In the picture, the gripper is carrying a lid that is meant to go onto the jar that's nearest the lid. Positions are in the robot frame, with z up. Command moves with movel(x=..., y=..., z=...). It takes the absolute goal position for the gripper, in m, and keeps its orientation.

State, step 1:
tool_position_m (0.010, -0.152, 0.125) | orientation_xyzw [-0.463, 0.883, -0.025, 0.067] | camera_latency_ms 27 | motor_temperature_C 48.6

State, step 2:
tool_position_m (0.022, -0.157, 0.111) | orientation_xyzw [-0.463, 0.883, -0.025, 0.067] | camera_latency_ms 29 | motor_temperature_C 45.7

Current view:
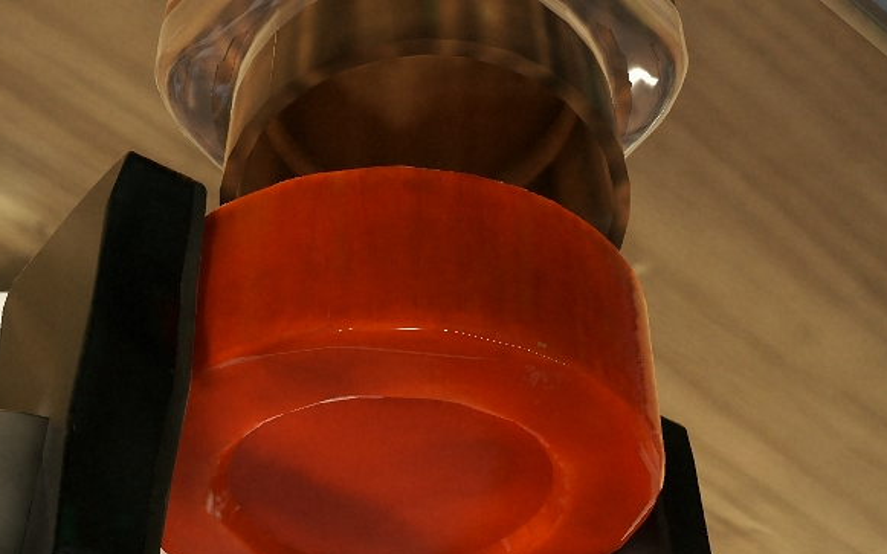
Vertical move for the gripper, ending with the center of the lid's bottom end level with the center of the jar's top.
movel(x=0.022, y=-0.157, z=0.099)
